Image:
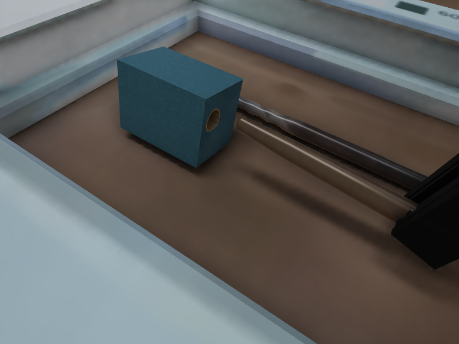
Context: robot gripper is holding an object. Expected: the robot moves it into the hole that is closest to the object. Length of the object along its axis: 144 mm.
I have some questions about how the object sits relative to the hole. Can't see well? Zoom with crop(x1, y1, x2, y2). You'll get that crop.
crop(160, 30, 320, 190)
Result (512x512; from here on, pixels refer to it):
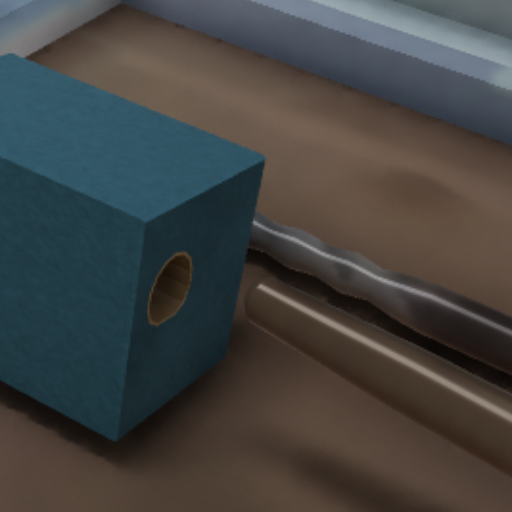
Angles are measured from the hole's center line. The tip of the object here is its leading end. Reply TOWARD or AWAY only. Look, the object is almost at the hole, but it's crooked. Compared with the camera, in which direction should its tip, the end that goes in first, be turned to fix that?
AWAY
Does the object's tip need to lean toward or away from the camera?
It needs to lean away from the camera.
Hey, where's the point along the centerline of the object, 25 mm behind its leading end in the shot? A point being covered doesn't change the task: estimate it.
(437, 396)
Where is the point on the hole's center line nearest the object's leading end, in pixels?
(237, 320)
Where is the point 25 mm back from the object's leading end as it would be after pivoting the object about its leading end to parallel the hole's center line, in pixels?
(443, 381)
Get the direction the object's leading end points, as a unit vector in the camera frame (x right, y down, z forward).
[-0.83, -0.50, 0.26]
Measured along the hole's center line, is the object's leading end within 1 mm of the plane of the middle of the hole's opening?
No
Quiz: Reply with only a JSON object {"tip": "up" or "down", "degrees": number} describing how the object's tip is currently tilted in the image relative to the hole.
{"tip": "up", "degrees": 3.9}
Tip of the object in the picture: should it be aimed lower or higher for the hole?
lower
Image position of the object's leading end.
(249, 293)
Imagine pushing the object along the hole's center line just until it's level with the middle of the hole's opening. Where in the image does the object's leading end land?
(182, 263)
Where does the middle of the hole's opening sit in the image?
(171, 289)
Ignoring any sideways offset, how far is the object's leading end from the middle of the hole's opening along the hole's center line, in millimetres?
9 mm
